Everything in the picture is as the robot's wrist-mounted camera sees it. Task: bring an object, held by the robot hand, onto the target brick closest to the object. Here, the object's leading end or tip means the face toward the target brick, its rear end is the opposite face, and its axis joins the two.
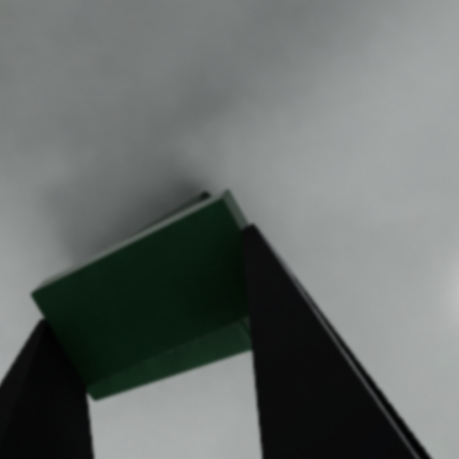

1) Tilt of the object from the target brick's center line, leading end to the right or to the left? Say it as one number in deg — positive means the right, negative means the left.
4

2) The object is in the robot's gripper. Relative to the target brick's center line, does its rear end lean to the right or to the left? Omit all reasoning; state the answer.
Left

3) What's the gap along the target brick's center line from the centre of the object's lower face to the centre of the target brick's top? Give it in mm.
7 mm

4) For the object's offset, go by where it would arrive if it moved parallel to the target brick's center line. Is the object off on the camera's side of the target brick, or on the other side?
the camera's side

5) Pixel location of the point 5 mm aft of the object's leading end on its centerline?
(152, 294)

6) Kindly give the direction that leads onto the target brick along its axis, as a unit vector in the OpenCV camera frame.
[0.29, -0.48, 0.82]

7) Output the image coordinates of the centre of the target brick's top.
(144, 340)

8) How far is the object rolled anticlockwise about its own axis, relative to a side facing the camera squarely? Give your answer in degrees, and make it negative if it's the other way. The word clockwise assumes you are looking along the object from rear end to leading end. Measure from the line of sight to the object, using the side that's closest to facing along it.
-29

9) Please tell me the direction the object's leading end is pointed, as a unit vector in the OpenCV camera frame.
[0.29, -0.29, 0.91]

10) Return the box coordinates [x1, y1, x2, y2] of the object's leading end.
[42, 187, 286, 372]

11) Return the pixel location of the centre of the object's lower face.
(159, 284)

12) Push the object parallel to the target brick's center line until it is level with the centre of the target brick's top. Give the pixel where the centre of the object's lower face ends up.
(167, 266)

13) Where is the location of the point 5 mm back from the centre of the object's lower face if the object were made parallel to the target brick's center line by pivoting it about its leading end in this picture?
(152, 300)

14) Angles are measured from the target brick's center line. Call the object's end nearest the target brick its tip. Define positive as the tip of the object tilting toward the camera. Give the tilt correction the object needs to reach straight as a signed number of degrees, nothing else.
12

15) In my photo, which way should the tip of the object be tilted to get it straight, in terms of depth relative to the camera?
Toward the camera
